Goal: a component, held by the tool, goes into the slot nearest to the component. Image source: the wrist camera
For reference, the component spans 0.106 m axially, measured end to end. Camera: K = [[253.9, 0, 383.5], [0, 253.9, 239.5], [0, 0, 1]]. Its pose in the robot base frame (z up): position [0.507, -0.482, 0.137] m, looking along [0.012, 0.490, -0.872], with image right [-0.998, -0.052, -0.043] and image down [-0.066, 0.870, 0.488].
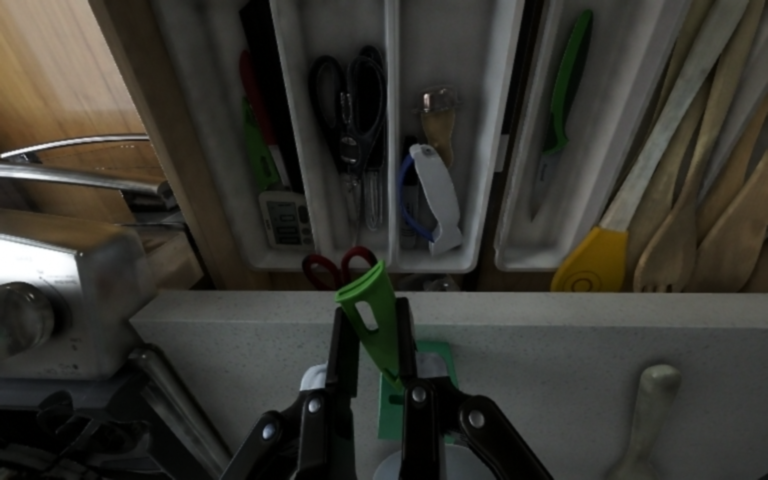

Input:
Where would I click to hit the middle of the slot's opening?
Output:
[400, 399]
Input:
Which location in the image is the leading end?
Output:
[399, 389]
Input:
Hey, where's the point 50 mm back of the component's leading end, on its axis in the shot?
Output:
[386, 343]
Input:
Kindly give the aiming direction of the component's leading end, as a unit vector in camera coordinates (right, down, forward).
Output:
[0.19, 0.83, 0.53]
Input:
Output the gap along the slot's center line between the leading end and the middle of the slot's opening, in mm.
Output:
7.6 mm
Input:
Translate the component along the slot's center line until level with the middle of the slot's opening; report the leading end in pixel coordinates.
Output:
[398, 396]
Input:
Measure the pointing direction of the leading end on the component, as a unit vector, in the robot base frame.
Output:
[-0.23, 0.97, -0.07]
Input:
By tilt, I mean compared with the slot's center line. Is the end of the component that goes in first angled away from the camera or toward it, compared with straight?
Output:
away
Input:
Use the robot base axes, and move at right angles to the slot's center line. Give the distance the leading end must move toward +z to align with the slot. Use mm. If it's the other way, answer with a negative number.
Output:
2.5
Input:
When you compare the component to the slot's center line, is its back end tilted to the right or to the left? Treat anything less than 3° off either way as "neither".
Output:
Left
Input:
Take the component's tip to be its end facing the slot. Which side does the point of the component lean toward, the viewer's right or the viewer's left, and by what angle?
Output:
The viewer's right, 13°
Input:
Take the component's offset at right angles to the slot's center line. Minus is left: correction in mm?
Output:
1.2 mm
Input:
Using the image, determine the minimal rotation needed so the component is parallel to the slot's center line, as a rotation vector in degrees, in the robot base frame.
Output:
[4, 0, -14]
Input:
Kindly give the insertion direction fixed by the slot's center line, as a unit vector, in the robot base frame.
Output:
[0.00, 1.00, 0.00]
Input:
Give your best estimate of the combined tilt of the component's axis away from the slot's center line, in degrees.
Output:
14°
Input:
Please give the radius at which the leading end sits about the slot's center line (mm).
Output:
2.7 mm
